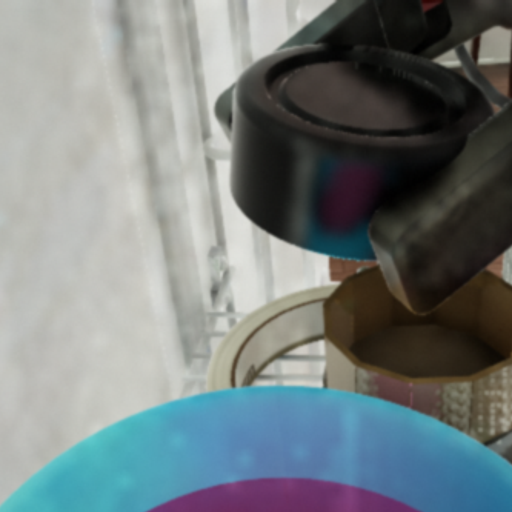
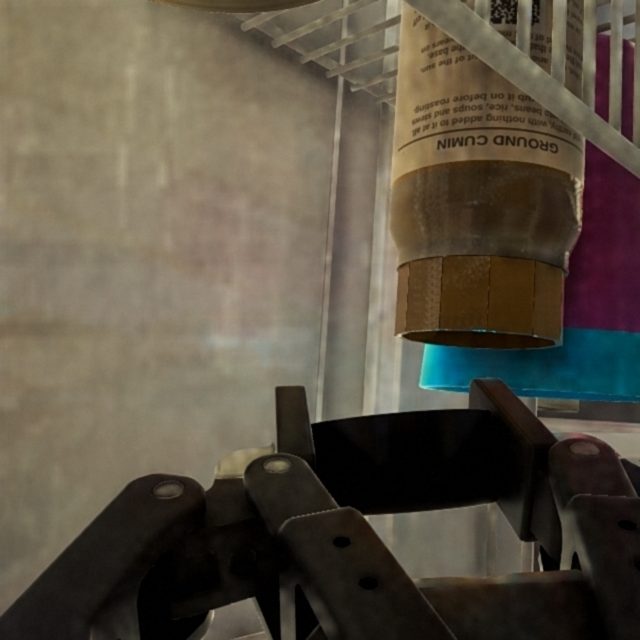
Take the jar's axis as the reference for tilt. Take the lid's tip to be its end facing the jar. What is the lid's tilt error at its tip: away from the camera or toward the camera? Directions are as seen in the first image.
The tip is off by 2.3° away from the camera.

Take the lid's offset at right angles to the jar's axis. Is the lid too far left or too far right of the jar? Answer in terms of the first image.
left

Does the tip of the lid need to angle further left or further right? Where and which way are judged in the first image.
Further right

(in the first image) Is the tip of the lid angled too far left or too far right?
Too far left

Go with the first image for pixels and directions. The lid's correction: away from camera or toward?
Toward the camera.

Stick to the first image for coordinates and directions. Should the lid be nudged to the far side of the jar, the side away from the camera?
No

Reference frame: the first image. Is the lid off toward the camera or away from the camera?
away from the camera
